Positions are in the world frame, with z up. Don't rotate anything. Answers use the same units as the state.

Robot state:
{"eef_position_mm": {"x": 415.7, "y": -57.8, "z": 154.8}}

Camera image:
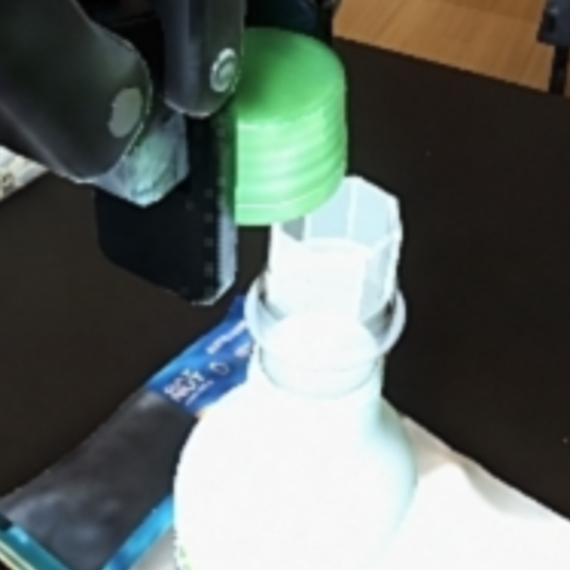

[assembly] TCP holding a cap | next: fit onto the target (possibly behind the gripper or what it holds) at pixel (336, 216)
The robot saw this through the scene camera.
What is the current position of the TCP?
{"x": 415.7, "y": -57.8, "z": 154.8}
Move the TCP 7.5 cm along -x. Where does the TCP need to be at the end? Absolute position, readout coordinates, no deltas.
{"x": 340.7, "y": -57.8, "z": 154.8}
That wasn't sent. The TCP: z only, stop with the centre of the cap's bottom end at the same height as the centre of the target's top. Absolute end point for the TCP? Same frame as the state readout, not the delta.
{"x": 415.7, "y": -57.8, "z": 148.6}
